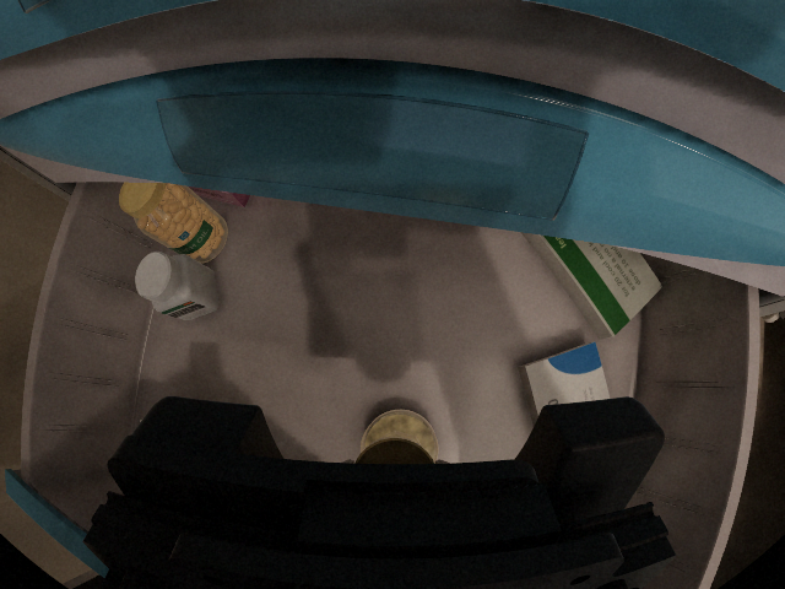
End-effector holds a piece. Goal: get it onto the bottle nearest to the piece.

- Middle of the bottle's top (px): (397, 459)
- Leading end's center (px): (394, 475)
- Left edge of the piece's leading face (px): (353, 474)
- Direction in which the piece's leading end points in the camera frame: [-0.01, 0.29, 0.96]
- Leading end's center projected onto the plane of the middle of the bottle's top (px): (397, 458)
